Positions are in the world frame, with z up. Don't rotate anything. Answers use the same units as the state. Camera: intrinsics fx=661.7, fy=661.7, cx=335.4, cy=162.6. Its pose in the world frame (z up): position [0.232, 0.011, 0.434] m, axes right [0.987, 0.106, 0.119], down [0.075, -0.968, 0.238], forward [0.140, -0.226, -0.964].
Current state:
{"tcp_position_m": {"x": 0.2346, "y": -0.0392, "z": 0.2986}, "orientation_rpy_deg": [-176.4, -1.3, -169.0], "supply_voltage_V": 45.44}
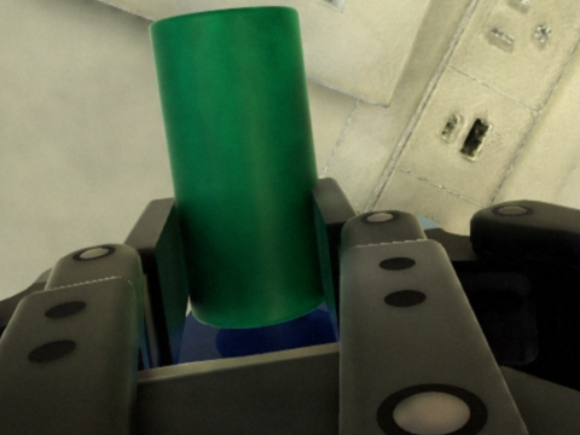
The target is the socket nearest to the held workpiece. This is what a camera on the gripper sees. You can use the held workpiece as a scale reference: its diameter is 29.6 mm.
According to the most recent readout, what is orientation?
[-176.4, -1.3, -169.0]
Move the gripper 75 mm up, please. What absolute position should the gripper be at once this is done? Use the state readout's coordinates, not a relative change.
{"x": 0.2346, "y": -0.0392, "z": 0.3736}
